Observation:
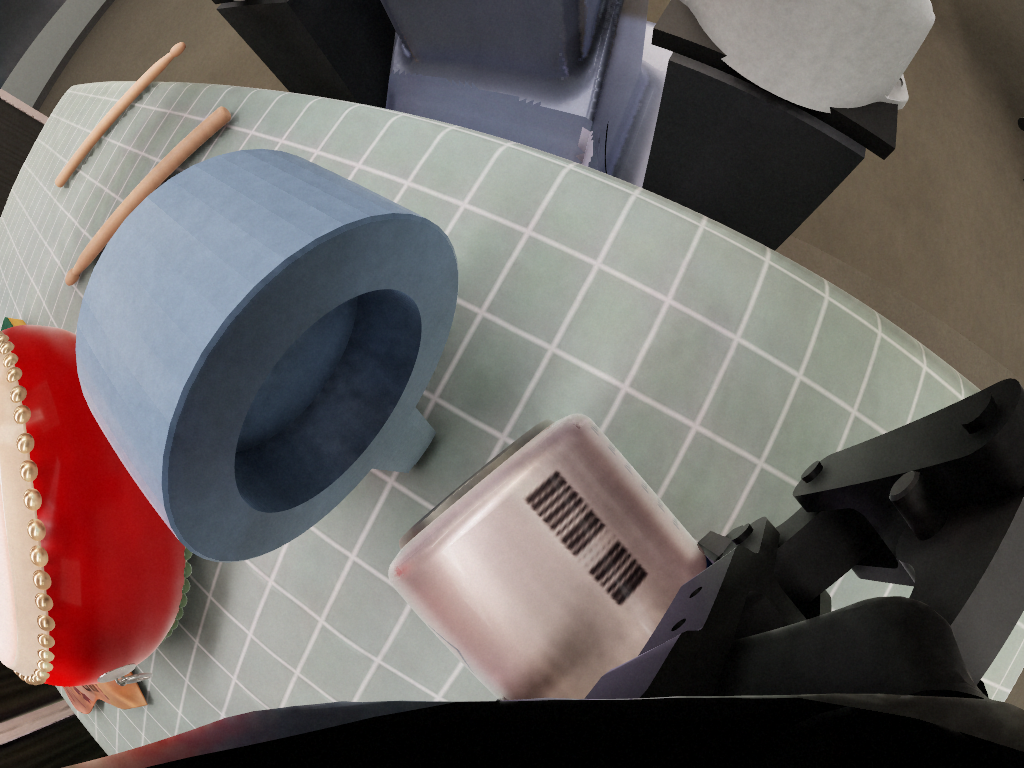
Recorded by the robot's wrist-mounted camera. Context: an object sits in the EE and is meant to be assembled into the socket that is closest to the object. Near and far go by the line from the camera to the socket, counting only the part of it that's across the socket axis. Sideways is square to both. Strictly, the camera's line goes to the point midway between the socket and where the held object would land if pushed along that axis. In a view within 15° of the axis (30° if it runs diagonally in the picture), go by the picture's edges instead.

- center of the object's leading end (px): (473, 480)
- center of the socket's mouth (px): (338, 408)
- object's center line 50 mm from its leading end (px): (597, 619)
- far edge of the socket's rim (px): (376, 435)
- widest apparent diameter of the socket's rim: 264 px
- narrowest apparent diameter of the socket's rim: 123 px
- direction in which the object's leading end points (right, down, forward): [-0.65, -0.75, 0.15]
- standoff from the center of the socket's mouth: 40.8 mm
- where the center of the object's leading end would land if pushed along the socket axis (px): (356, 395)
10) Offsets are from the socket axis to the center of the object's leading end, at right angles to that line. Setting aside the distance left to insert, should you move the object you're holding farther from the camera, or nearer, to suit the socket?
Nearer
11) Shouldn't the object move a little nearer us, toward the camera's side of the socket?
Yes
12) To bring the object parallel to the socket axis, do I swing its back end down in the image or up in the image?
up
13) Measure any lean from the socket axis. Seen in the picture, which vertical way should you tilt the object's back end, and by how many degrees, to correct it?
Up, 15°
